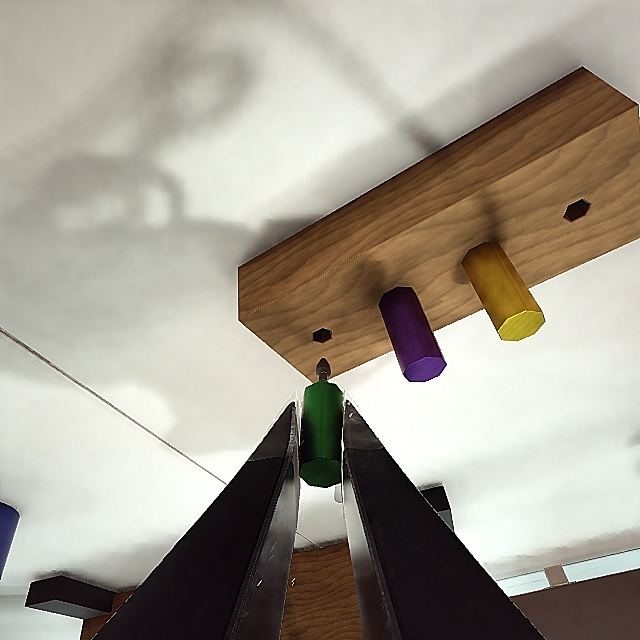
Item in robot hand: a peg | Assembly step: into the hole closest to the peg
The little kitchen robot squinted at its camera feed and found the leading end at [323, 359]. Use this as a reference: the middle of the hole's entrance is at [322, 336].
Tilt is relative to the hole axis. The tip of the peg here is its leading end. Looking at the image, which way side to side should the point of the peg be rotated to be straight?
Left
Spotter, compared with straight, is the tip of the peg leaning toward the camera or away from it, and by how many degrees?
Away from the camera, 14.0°
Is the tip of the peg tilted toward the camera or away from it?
away
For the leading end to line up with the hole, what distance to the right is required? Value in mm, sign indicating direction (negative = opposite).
1
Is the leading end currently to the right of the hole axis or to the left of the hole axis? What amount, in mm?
left, 1 mm
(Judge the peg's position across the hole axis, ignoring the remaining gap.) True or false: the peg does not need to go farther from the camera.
True
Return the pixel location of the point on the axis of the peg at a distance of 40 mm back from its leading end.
[322, 466]
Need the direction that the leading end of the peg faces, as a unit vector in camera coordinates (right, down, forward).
[0.01, -0.56, 0.83]
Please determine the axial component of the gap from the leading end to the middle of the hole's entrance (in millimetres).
6 mm
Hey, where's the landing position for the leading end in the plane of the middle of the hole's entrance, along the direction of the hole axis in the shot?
[320, 344]
